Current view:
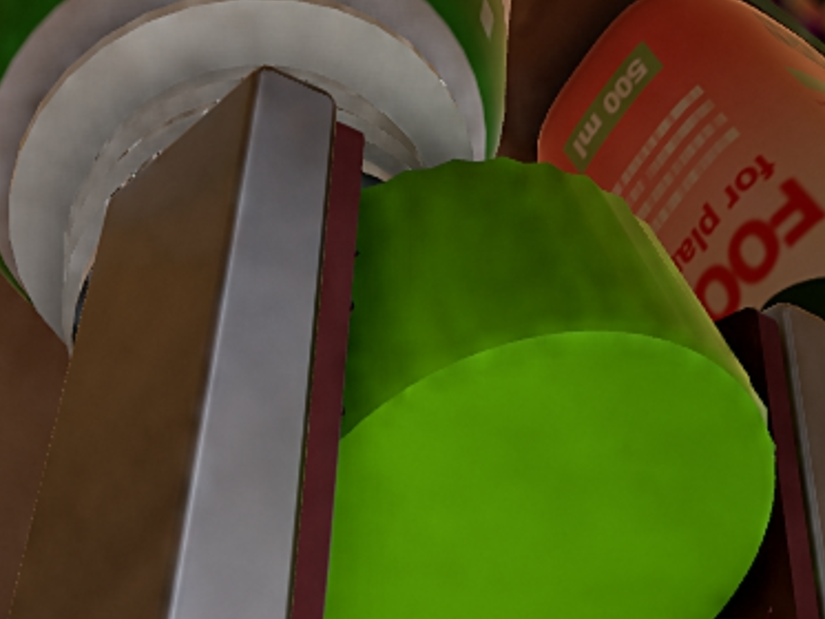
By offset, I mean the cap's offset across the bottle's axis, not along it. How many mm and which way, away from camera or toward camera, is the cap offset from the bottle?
4 mm away from the camera.

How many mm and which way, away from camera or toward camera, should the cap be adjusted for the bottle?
4 mm toward the camera.

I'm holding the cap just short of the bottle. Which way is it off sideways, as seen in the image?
Right.

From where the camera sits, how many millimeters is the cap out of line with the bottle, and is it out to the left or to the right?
10 mm, to the right

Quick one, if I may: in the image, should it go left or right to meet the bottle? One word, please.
left

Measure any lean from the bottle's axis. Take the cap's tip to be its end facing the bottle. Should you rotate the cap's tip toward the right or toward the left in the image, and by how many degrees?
Toward the right, 3°

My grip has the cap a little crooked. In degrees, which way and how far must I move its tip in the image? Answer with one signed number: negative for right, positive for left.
-3°

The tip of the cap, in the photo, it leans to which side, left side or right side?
left

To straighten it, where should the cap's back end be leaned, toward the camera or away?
It should be leaned toward the camera.

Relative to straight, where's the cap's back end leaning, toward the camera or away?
It's leaning away from the camera.

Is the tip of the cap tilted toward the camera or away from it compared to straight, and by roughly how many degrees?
Toward the camera, 3°
